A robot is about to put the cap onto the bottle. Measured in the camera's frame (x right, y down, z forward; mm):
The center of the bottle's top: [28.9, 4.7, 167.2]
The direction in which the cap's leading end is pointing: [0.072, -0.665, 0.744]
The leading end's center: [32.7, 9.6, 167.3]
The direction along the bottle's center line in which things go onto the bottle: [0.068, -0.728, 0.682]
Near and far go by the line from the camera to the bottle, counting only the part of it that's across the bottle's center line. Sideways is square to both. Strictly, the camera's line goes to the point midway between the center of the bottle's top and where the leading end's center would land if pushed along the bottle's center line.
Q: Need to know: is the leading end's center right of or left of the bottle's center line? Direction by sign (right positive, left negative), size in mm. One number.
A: 3.3

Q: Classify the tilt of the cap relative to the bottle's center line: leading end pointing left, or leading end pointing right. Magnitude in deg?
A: Left, 1°

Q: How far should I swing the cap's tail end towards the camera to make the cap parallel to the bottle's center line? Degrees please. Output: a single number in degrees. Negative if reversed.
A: -5

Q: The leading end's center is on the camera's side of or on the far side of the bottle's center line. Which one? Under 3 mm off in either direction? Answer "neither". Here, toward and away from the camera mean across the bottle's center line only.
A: Far side
